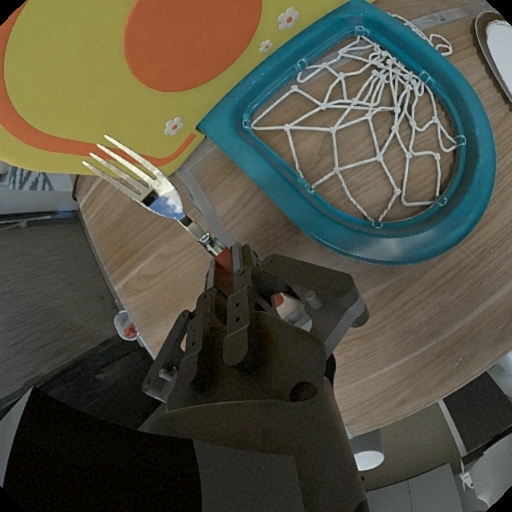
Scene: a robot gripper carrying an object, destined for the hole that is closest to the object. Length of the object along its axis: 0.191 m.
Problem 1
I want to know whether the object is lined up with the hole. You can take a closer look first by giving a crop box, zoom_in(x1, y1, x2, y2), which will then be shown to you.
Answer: zoom_in(220, 270, 320, 370)
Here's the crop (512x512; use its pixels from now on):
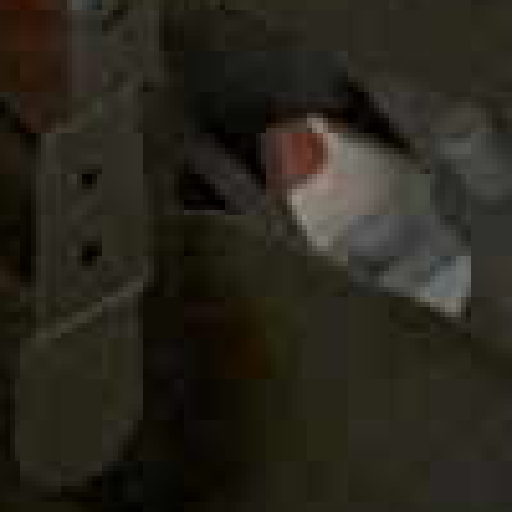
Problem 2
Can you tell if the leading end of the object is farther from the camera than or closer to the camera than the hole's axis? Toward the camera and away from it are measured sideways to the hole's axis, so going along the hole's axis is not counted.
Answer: Farther
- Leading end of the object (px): (298, 175)
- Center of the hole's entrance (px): (387, 244)
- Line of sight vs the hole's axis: 44.5°
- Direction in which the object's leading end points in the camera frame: [0.55, 0.56, 0.62]
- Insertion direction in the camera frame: [0.67, 0.57, 0.48]
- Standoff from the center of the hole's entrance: 19.2 mm
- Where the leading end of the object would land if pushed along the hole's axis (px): (359, 219)
